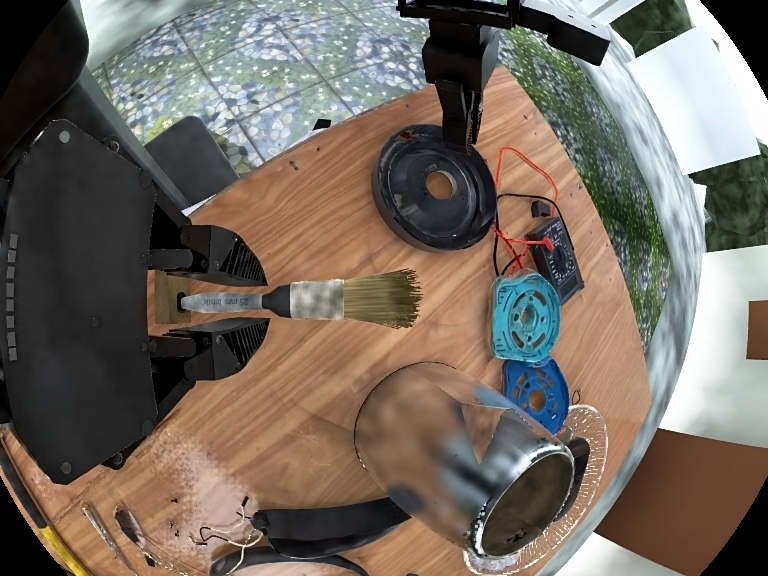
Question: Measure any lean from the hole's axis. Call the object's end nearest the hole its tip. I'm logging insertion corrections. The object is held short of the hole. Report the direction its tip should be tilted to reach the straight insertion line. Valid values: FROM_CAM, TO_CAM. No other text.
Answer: TO_CAM
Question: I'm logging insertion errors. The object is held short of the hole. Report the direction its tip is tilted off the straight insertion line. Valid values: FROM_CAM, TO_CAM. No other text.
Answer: FROM_CAM
